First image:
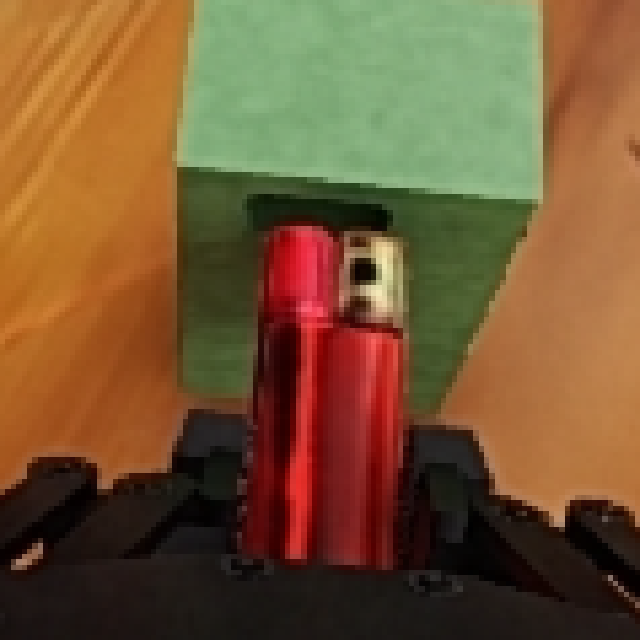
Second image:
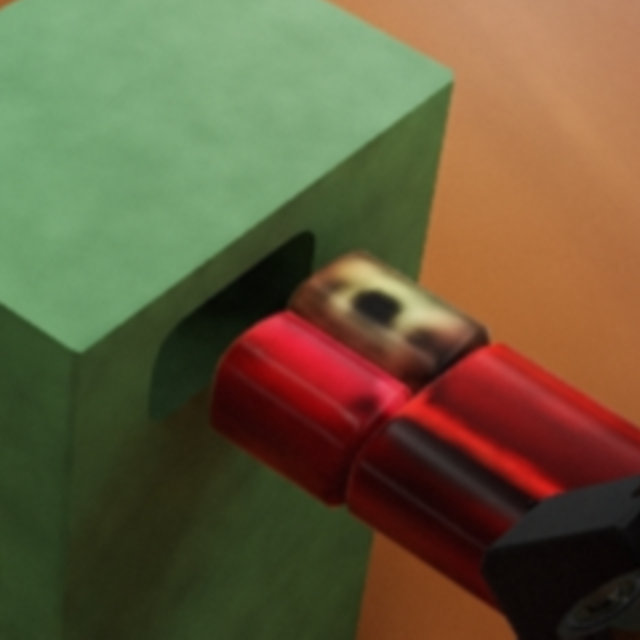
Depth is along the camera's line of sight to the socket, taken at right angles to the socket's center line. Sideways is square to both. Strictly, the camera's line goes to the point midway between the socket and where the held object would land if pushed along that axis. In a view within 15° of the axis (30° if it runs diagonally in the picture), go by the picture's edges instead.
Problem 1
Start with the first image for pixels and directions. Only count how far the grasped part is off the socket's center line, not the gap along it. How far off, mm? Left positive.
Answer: -3.4 mm

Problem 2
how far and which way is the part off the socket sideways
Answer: 3.4 mm right

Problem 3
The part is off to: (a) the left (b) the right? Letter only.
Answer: b

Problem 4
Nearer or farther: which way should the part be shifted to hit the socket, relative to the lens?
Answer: Nearer
